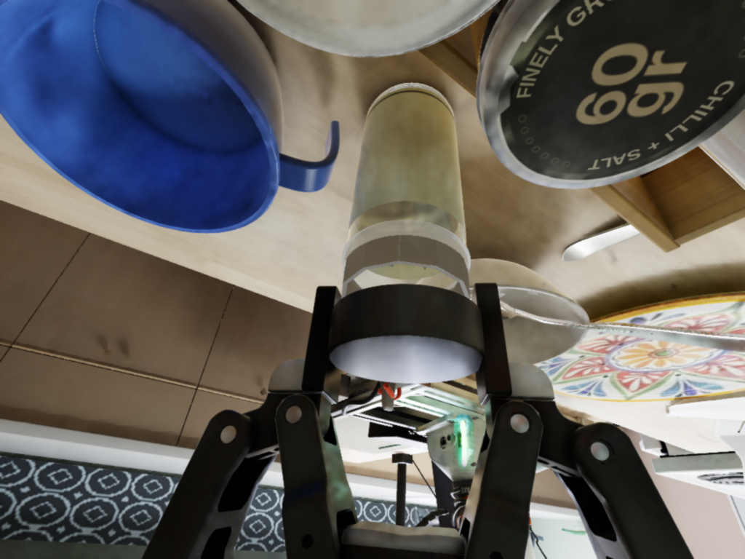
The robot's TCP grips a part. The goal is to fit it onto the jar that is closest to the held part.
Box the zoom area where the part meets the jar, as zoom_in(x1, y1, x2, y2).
zoom_in(300, 190, 520, 410)
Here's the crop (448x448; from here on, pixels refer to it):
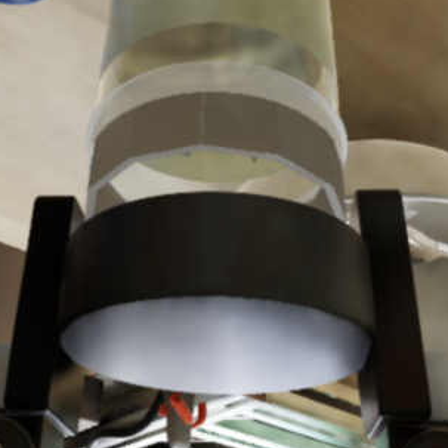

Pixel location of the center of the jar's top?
(211,224)

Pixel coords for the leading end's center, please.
(214,265)

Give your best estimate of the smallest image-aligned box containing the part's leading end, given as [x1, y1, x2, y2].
[65, 190, 369, 317]

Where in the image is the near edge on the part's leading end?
(217,190)

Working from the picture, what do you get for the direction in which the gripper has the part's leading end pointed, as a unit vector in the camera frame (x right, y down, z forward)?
[0.06, -0.86, 0.50]

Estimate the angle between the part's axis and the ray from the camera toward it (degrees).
66

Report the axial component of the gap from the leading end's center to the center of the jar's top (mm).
6.9

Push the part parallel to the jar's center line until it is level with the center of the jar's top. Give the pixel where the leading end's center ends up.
(215,230)

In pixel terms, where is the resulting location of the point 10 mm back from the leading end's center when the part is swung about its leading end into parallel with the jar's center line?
(213,320)

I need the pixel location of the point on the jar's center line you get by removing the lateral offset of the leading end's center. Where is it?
(210,260)

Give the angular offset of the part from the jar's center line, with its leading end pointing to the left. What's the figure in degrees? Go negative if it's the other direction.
1

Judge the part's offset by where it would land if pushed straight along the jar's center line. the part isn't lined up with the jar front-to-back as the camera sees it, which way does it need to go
forward, toward the camera

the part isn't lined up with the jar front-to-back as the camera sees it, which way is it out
back, away from the camera

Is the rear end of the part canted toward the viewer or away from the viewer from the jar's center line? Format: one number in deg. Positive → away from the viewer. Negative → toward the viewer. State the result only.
4

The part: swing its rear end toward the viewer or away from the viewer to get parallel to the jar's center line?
toward

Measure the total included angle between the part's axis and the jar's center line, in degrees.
4
